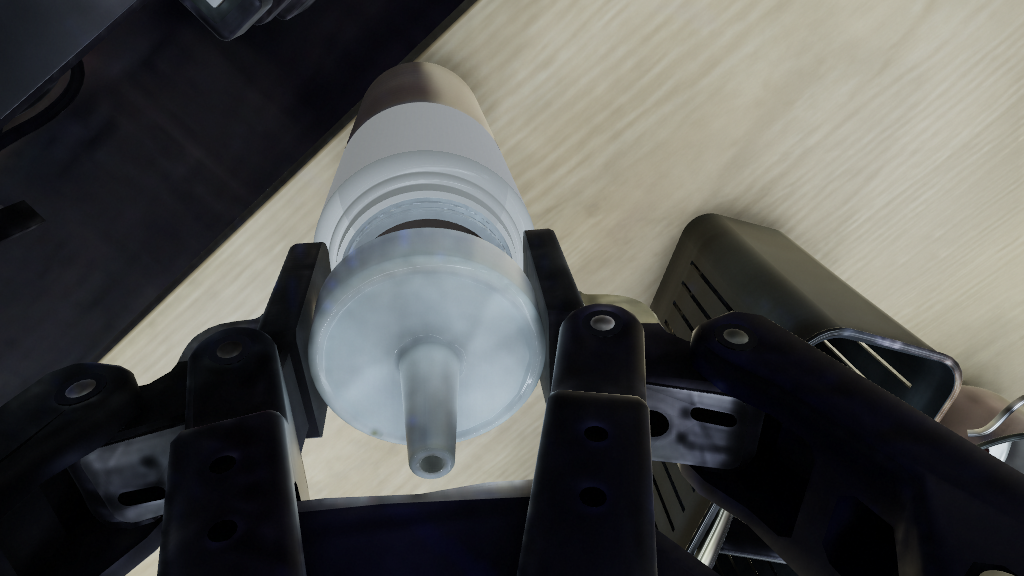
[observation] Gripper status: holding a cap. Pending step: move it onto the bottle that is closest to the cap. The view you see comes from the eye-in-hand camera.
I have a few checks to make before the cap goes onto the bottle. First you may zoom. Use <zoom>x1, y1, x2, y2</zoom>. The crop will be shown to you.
<zoom>220, 200, 590, 570</zoom>
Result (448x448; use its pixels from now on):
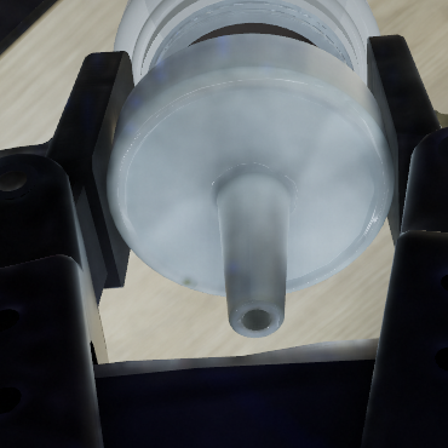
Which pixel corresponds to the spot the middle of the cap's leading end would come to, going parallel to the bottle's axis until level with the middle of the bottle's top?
(251, 110)
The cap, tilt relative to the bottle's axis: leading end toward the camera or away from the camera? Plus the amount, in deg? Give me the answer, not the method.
5 degrees toward
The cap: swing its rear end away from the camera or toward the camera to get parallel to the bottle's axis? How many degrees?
5 degrees toward
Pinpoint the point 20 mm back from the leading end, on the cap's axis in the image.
(254, 241)
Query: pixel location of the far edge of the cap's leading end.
(257, 254)
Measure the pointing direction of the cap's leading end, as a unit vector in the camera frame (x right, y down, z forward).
[-0.12, -0.52, 0.85]
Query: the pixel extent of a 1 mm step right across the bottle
6.1
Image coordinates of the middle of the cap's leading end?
(252, 152)
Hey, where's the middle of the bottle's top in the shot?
(253, 109)
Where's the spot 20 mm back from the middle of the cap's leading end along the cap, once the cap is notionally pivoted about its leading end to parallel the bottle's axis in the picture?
(256, 230)
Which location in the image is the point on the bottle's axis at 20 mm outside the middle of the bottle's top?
(256, 171)
